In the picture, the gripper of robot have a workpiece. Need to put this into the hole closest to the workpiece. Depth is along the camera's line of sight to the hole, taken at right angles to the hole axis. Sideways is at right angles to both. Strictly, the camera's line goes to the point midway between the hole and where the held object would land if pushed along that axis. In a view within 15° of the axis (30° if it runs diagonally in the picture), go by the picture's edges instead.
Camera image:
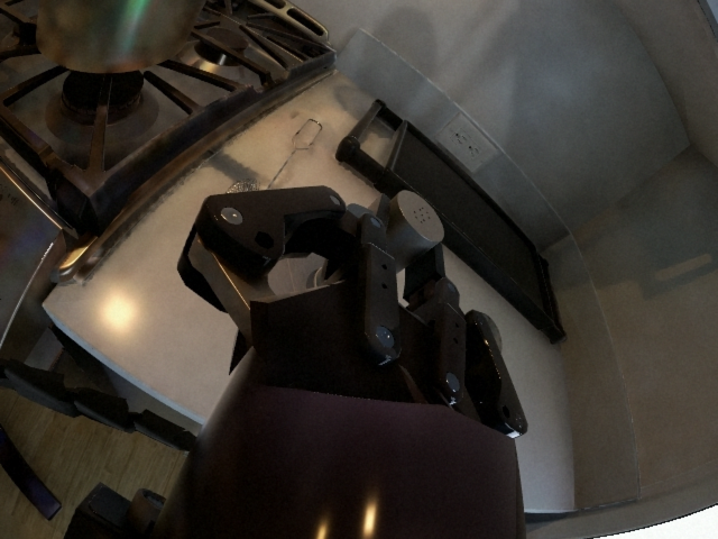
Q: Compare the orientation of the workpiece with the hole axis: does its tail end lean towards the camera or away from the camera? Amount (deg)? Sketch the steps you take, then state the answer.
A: If it were straight, the workpiece would be seen about 43° from end-on
It's seen about 44° from end-on
Its tail end leans 44 - 43 = 1° away from the camera, so its leading end points towards the camera
=> 1° away
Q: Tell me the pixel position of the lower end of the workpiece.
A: (335, 288)
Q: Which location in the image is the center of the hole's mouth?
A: (330, 292)
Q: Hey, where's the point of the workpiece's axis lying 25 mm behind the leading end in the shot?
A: (358, 269)
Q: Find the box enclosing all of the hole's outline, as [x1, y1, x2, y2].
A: [306, 268, 353, 317]
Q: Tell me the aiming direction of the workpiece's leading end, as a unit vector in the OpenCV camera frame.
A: [-0.58, 0.49, 0.65]
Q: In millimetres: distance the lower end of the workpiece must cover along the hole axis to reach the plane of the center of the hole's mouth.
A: 2.6 mm
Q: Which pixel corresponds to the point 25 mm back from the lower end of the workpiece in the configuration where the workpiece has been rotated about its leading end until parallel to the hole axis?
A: (357, 269)
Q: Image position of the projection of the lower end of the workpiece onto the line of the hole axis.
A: (332, 290)
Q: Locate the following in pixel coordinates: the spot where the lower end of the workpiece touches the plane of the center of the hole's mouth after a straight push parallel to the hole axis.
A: (333, 290)
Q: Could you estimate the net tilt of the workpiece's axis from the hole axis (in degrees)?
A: 1
